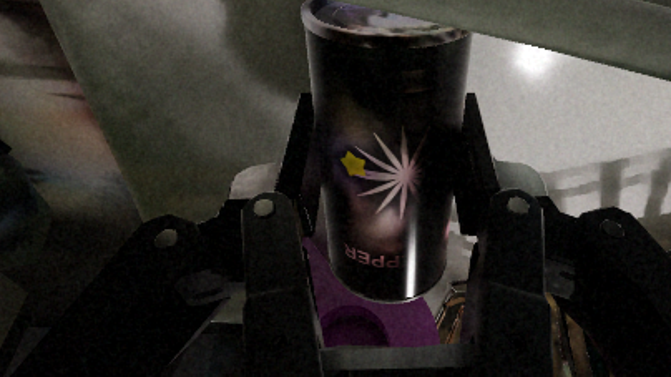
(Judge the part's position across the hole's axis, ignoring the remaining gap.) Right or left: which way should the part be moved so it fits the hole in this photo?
left

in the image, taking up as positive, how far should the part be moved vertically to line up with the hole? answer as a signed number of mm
-13.8 mm

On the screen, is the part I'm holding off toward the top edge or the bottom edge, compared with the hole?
top

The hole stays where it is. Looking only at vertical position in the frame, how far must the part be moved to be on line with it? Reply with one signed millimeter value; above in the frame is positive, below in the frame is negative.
-13.8 mm

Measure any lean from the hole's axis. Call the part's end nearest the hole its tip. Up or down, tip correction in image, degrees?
Up 18°

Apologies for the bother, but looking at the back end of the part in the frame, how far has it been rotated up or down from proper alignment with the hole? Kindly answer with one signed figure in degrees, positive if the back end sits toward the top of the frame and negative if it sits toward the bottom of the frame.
+18°
